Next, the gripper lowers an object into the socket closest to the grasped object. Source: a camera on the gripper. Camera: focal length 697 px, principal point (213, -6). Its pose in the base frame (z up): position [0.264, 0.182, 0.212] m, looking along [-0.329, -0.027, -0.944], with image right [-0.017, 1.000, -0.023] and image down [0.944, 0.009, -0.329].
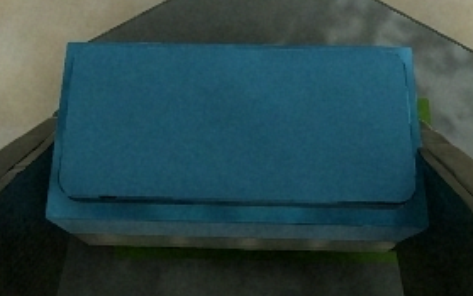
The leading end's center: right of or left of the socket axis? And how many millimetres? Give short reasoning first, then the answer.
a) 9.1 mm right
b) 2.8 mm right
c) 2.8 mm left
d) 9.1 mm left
Leading end at (236, 173), socket at (276, 175)
Gap along the axis ≈ 4.9 mm
Pushed straight in, it lands at (236, 175)
Its miss has a component of 39.8 px left
Scale that way ≈ 4.35 px/mm
Offset = 39.8 / 4.35 = 9.1 mm
=> d

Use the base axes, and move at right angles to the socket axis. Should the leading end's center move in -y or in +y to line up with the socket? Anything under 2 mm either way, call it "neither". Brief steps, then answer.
Move right ≈ 9.2 mm, along [-0.02, 1.00, 0.00]
Move down in the image ≈ 0.0 mm, along [1.00, 0.02, 0.00]
y: 9.2 × 1.0 + 0.0 × 0.02 = 9.2 mm
=> +y

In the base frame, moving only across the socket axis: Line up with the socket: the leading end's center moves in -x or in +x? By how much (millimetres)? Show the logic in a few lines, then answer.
Move right ≈ 9.2 mm, along [-0.02, 1.00, 0.00]
Move down in the image ≈ 0.0 mm, along [1.00, 0.02, 0.00]
x: 9.2 × -0.02 + 0.0 × 1.0 = -0.2 mm
=> -x, 0.2 mm

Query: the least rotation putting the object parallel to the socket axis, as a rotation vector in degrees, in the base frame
[-1, 7, 0]

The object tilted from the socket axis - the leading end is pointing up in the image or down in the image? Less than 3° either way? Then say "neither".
down

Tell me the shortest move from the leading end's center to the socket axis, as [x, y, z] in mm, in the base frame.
[-0.2, 9.2, 0.0]

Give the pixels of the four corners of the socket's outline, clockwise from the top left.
(140, 103), (411, 107), (422, 253), (133, 247)

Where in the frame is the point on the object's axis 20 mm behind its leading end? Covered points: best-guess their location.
(236, 152)

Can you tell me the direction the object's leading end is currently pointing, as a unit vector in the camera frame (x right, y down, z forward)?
[0.03, 0.44, 0.90]

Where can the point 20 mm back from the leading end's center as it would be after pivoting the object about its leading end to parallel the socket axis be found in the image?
(237, 165)

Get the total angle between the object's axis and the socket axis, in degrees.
7°
